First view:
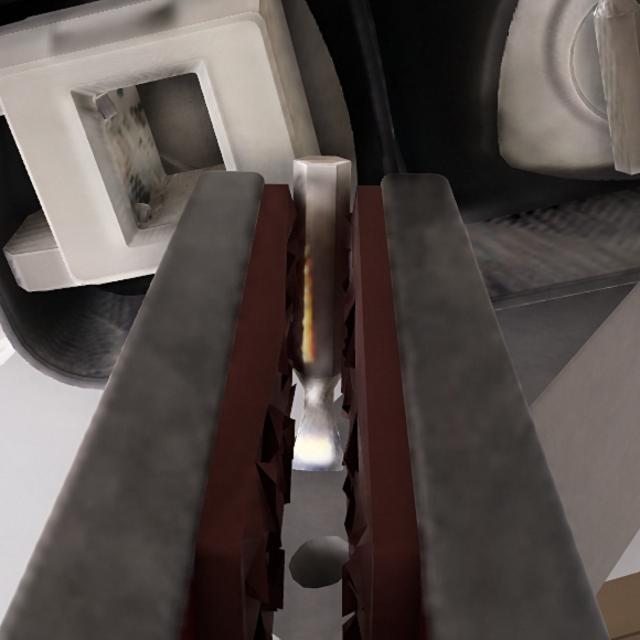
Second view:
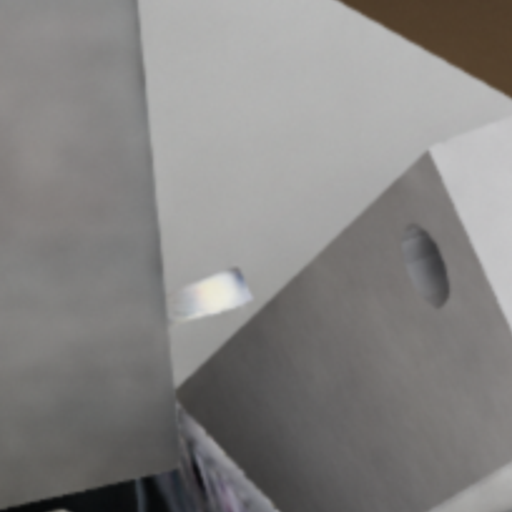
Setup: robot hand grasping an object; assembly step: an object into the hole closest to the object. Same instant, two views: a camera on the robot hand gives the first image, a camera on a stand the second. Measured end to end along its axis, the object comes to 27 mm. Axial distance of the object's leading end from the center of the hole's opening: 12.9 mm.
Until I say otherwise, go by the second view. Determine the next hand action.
Tilt the object's back end 19° toward the camera, pivoting on its leading end. Move the object 3 mm down in the image and 1 mm toward the camera. Then guide it straight in.
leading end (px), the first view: (317, 469)
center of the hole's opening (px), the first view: (321, 561)
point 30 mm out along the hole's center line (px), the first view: (233, 297)
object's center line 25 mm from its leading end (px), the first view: (322, 187)
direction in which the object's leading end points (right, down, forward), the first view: [-0.02, 0.97, 0.24]
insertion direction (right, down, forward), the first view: [0.24, 0.88, 0.42]
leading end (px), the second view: (244, 281)
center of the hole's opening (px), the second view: (425, 265)
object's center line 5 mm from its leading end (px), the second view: (176, 307)
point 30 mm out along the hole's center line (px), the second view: (40, 414)
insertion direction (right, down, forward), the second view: [0.85, -0.33, 0.42]
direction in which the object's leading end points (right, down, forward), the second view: [0.93, -0.36, 0.11]
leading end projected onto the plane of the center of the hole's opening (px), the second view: (403, 221)
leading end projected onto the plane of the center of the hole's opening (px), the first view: (350, 574)
